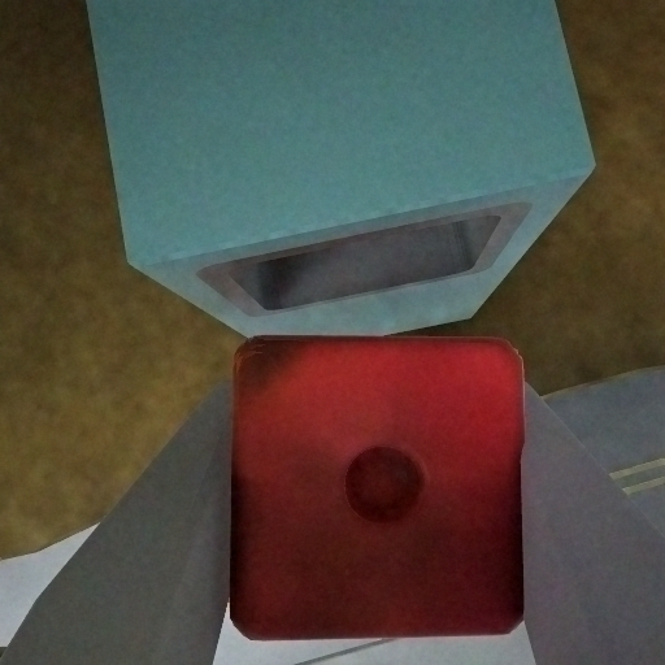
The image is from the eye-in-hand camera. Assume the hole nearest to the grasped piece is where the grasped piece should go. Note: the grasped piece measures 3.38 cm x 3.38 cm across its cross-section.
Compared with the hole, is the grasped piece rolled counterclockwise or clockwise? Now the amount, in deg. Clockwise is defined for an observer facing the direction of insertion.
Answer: Clockwise, 8 degrees
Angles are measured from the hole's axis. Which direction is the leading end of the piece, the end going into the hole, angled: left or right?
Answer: right
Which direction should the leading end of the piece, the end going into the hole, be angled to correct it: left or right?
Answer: left
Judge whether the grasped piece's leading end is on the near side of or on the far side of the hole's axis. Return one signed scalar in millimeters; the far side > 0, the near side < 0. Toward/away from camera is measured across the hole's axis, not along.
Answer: -5
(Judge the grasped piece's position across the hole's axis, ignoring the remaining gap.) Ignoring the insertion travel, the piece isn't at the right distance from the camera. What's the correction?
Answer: Move it farther from the camera.
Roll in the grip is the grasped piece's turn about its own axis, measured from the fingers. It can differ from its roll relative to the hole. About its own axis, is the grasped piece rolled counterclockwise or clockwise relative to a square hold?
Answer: Clockwise
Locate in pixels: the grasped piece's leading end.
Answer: (365, 346)
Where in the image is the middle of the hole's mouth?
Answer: (366, 270)
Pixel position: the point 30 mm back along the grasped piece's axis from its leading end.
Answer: (365, 574)
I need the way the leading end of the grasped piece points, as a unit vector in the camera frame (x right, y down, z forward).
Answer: [0.00, -0.99, 0.11]
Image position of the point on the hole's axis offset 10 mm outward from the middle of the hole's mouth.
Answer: (380, 338)
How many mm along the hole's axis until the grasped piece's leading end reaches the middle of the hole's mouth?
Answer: 11 mm
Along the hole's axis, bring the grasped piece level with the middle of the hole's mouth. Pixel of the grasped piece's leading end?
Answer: (349, 266)
